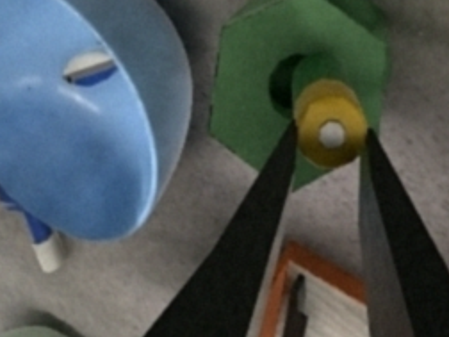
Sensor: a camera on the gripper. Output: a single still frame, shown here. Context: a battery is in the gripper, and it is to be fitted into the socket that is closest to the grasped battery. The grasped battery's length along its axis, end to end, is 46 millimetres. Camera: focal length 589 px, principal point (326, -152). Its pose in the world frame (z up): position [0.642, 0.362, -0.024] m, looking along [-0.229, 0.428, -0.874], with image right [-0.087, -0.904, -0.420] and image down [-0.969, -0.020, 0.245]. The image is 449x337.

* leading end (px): (319, 80)
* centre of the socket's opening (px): (299, 87)
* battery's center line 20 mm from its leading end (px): (324, 100)
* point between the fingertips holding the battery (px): (330, 132)
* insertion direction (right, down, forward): [-0.13, 0.22, 0.97]
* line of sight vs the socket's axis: 11°
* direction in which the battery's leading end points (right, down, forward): [-0.07, 0.12, 0.99]

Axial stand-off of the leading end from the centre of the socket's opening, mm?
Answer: Unclear when looking along the axis: probably 0 to 18 mm. A look from the side would help.
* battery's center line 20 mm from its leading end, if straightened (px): (328, 92)
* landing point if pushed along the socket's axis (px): (317, 77)

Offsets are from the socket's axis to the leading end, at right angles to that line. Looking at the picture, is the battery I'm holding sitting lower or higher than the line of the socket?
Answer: higher

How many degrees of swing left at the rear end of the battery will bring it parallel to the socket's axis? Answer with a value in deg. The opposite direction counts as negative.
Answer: -3

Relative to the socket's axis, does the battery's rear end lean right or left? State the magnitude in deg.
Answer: 3° left

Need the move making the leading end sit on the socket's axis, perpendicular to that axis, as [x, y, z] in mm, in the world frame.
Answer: [-1.7, 4.3, 4.1]

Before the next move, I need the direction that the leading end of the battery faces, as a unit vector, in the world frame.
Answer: [-0.34, 0.49, -0.80]

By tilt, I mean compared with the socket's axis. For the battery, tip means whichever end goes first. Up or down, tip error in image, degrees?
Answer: Up 6°

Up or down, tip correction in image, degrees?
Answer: Down 6°

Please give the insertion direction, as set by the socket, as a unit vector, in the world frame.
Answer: [-0.42, 0.53, -0.74]
